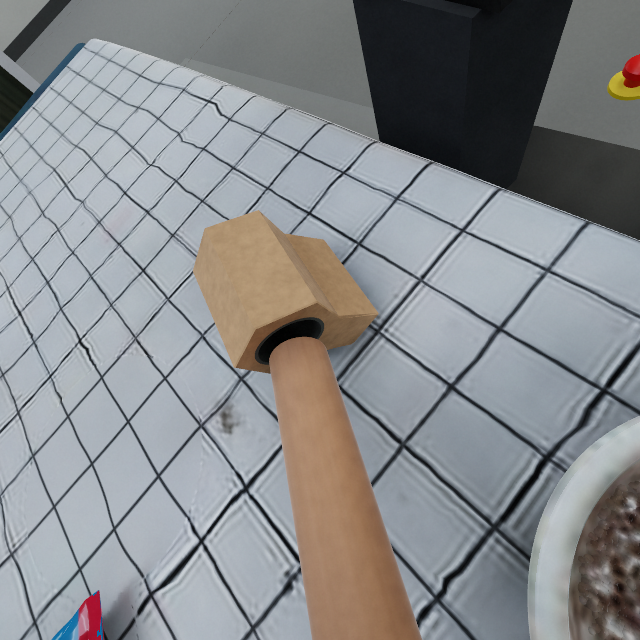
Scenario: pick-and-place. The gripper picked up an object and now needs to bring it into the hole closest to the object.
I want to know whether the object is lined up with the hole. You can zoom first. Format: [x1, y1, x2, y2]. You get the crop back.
[180, 250, 480, 550]
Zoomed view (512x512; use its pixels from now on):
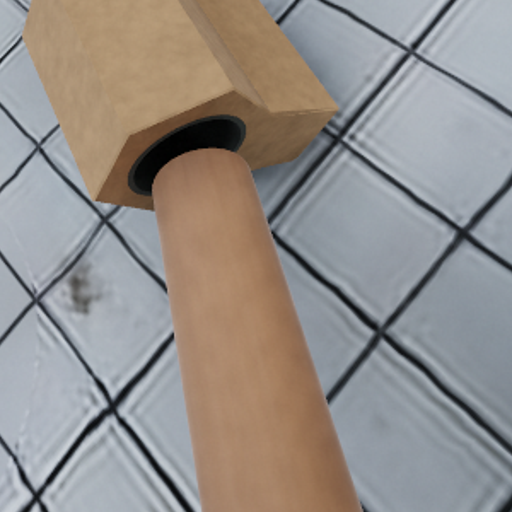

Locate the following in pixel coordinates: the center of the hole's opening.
[189, 157]

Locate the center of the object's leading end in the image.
[201, 181]

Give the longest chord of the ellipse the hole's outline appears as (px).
119 px

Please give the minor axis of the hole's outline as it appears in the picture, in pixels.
51 px

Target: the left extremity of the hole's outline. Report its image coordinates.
[136, 186]

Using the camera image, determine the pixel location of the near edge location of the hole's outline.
[175, 132]

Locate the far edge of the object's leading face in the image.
[213, 208]

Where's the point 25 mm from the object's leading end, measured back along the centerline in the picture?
[221, 263]

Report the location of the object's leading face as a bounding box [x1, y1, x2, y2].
[151, 146, 250, 212]

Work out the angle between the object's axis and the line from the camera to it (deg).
51 deg

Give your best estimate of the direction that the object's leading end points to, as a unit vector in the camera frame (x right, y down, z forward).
[-0.23, -0.68, 0.69]

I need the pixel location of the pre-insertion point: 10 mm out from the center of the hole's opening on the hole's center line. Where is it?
[205, 188]

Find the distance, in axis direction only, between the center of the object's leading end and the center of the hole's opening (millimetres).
6.9 mm

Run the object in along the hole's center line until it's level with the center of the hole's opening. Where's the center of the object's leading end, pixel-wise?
[190, 160]

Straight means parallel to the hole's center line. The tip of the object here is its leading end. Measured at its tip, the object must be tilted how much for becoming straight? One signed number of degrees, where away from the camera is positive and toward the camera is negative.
-17°

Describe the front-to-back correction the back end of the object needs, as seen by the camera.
Leaning away from the camera

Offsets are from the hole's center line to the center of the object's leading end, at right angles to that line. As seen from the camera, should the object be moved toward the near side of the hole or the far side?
near

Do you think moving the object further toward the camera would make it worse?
No
